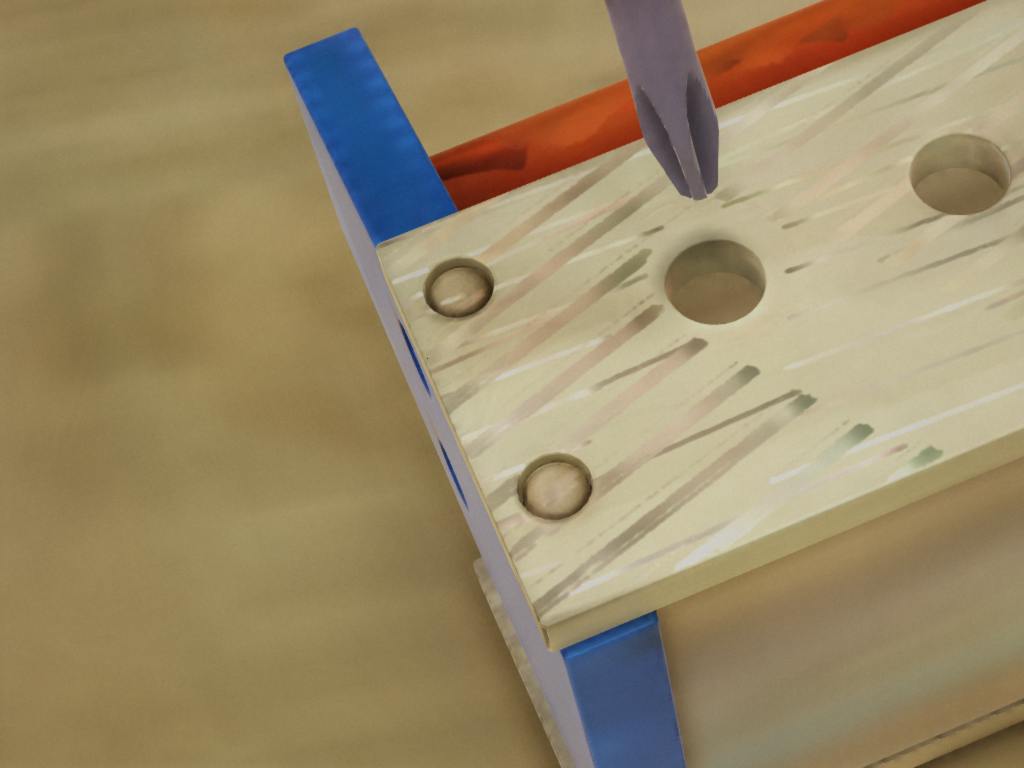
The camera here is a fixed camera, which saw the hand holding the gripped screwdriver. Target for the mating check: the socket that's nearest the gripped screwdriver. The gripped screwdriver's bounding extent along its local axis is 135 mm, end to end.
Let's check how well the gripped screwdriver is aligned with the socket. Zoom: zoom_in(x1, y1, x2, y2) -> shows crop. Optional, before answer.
zoom_in(430, 0, 920, 490)
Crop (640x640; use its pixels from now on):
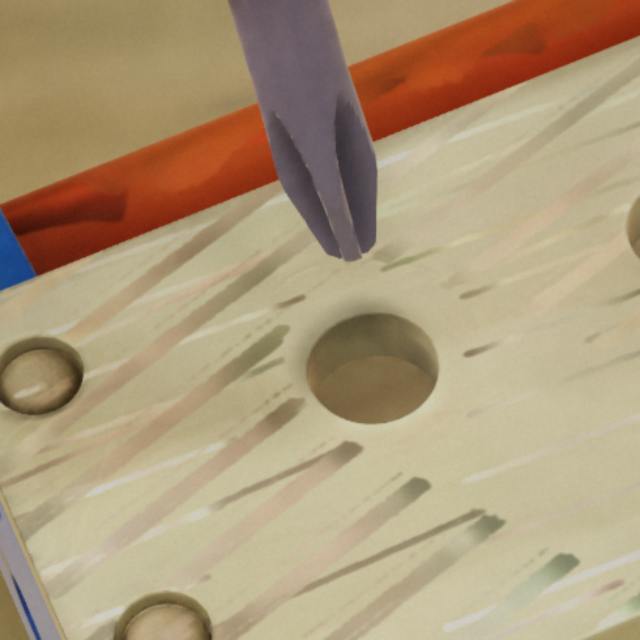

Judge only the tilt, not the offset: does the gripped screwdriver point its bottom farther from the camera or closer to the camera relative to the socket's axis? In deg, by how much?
Closer, 14°

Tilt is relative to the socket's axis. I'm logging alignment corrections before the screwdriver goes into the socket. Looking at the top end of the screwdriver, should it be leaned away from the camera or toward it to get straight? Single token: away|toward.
toward

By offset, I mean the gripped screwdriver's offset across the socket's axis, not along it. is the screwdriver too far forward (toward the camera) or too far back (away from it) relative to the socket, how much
too far forward, 2.5 mm

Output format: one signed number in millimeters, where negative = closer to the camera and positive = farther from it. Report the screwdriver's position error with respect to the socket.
-2.5

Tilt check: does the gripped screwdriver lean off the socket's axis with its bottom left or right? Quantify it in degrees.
Right, 8°
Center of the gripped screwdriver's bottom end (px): [352, 250]
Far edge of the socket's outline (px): [366, 313]
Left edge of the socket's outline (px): [307, 375]
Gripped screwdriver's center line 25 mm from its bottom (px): [297, 67]
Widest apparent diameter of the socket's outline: 131 px
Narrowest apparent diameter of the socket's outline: 109 px
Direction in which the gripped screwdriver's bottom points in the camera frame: [0.27, 0.67, 0.69]
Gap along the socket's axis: 27.2 mm
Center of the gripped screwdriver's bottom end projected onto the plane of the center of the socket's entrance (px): [368, 387]
